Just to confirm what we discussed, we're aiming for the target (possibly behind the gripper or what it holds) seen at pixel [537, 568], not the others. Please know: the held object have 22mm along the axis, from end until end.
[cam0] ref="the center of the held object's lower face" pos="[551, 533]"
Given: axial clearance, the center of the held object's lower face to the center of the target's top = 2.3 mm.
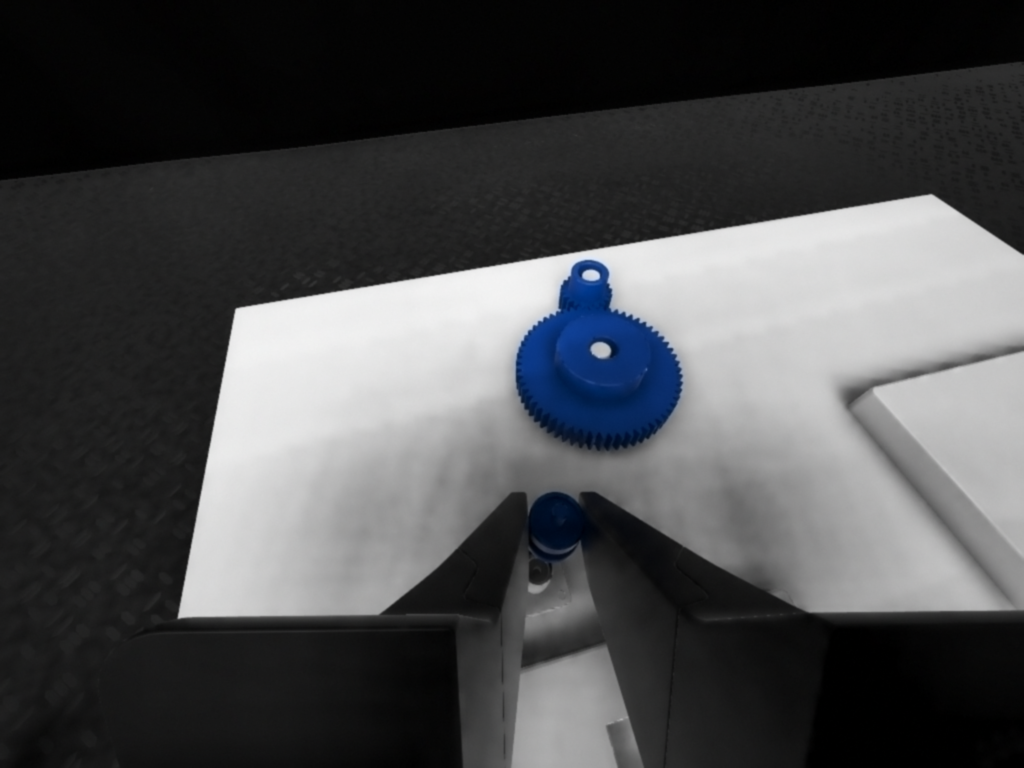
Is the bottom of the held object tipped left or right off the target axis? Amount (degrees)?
Left, 0.3 deg
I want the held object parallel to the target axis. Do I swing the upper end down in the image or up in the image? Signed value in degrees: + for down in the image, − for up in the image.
-1.3
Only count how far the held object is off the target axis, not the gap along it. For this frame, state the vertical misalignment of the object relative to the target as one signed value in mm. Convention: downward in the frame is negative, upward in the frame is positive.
+8.3 mm
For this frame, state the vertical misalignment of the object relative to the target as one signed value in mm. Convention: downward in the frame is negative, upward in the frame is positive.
+8.3 mm
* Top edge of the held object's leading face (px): [549, 506]
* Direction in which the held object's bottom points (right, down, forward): [-0.01, 0.54, 0.84]
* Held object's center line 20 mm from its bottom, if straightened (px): [558, 511]
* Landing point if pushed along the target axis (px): [550, 536]
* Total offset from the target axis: 9.1 mm
